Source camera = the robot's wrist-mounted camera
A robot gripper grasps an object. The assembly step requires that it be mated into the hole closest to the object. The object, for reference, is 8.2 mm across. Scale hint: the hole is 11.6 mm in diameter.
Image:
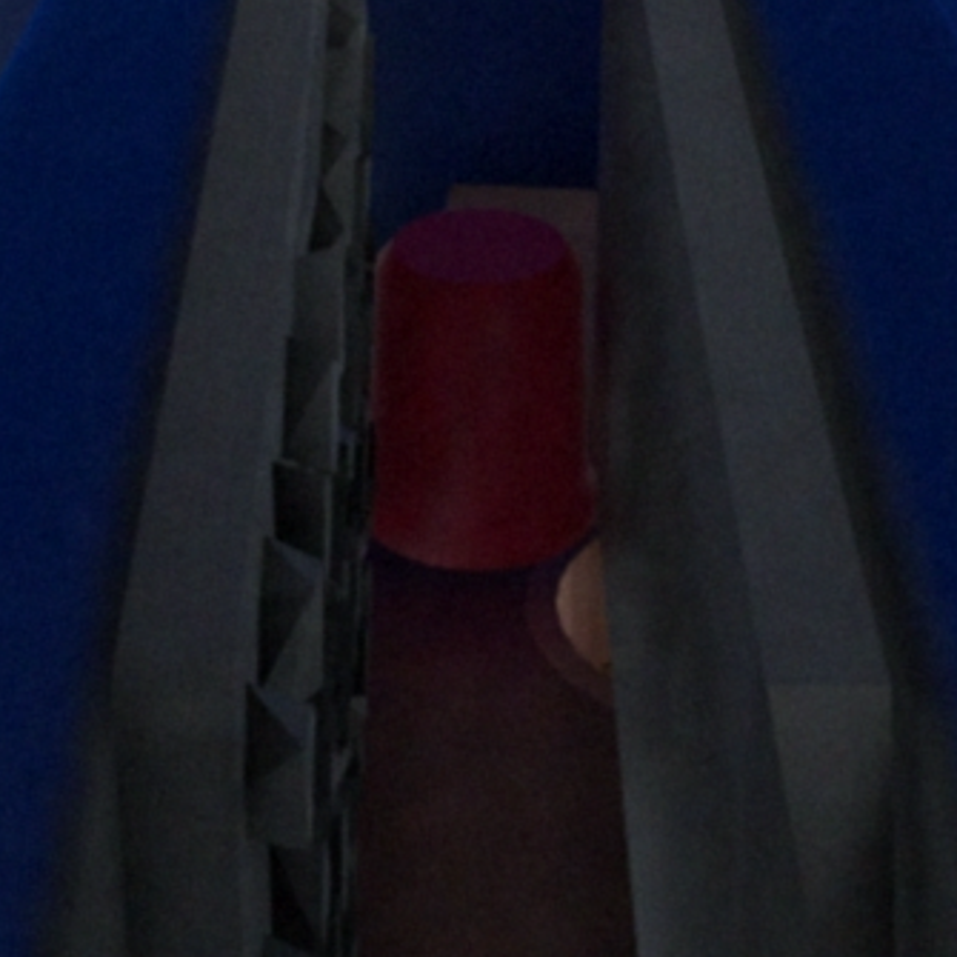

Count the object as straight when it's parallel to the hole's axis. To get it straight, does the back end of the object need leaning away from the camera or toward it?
Toward the camera
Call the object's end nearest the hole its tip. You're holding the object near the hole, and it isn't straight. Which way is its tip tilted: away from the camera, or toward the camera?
toward
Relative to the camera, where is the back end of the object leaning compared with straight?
Away from the camera
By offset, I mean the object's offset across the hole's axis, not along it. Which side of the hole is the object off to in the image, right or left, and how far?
Left, 8.6 mm
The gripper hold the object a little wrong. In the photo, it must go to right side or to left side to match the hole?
Right side
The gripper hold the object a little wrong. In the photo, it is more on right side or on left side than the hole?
Left side
